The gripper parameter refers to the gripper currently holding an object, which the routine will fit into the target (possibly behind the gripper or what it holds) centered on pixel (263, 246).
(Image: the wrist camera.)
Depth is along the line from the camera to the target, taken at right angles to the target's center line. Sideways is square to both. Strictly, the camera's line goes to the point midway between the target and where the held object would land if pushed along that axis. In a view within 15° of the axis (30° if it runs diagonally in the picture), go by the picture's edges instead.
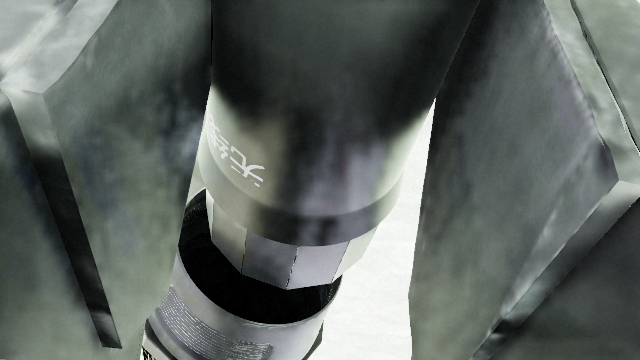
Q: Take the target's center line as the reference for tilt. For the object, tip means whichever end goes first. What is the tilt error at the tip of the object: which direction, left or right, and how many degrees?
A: Right, 10°

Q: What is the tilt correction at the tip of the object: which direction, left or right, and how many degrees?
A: Left, 10°

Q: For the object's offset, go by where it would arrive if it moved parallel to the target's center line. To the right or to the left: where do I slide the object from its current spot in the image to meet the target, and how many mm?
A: To the left, 2 mm

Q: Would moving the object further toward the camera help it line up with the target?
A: Yes

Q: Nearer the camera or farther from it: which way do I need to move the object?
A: Nearer the camera.

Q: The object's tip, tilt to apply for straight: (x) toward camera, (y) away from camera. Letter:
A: x

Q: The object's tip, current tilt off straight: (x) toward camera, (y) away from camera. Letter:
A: y

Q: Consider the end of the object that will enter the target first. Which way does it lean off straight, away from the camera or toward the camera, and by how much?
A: Away from the camera, 11°
